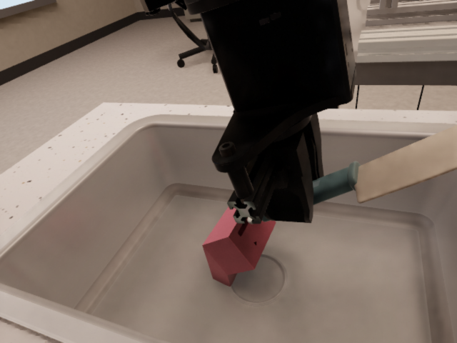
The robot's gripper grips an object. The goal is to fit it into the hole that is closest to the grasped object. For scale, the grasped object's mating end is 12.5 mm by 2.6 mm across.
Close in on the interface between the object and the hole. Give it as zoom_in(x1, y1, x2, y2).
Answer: zoom_in(180, 170, 280, 270)
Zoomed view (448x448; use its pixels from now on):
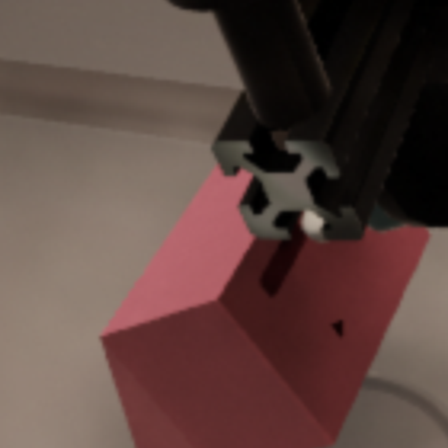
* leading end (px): (308, 216)
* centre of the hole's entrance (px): (283, 258)
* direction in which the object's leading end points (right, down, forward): [-0.67, 0.37, 0.65]
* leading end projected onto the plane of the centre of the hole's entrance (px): (274, 228)
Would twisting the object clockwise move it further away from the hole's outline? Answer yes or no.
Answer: No
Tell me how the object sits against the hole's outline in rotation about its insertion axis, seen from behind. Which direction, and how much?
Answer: Counterclockwise, 5 degrees
